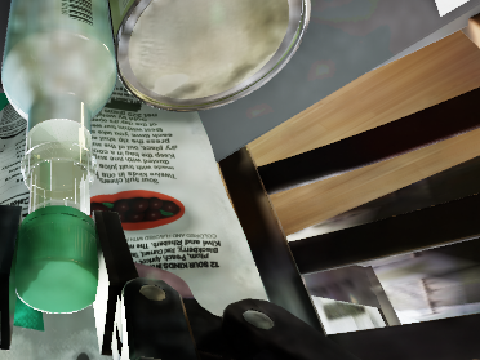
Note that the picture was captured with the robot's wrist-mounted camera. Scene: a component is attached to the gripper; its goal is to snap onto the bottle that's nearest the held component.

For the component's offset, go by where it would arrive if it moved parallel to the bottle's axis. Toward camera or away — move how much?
1.6 mm away from the camera.
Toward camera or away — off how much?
1.6 mm toward the camera.
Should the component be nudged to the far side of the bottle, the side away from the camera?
Yes
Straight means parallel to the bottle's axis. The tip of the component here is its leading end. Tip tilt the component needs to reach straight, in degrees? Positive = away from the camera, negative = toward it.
-16°
